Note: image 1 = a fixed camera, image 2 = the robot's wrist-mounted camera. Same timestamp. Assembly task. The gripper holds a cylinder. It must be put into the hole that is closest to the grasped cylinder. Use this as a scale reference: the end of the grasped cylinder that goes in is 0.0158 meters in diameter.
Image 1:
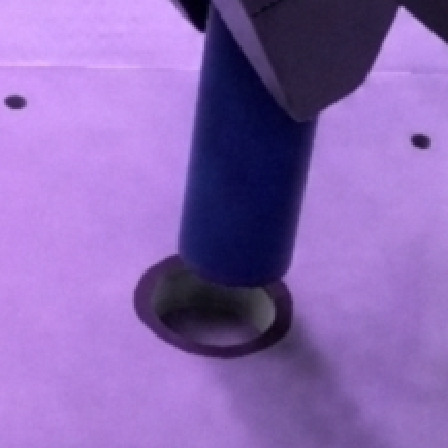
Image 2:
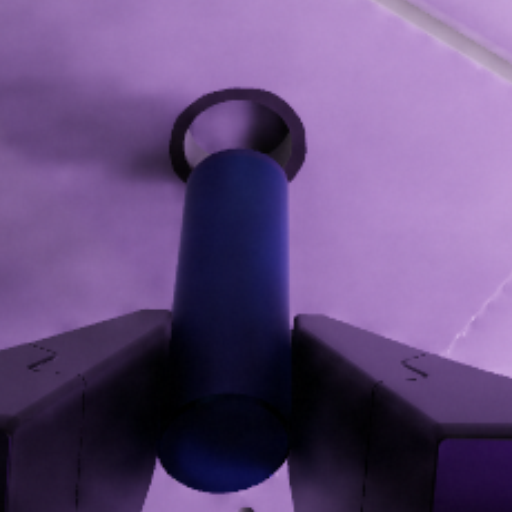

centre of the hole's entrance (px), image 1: (213, 303)
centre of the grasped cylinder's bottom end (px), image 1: (234, 253)
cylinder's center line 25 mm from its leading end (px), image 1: (259, 101)
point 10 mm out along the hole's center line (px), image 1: (222, 247)
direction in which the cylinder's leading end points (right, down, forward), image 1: [-0.15, 0.70, 0.70]
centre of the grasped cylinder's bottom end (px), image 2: (237, 188)
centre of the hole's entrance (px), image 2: (238, 146)
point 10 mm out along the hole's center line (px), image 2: (236, 183)
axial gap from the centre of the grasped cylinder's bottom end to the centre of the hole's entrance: 7.7 mm
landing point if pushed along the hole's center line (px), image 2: (239, 160)
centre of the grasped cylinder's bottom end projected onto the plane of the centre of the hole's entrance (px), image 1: (227, 295)
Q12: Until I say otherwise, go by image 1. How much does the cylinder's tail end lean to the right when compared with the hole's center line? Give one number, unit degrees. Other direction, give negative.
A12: 0
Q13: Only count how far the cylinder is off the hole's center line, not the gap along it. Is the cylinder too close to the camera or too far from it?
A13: Too far
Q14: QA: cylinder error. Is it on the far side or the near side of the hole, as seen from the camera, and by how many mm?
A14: Far side, 2.0 mm
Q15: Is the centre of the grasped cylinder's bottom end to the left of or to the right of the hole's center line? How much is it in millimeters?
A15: right, 1.7 mm
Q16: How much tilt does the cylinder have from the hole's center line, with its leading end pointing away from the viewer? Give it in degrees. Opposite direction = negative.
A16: -1
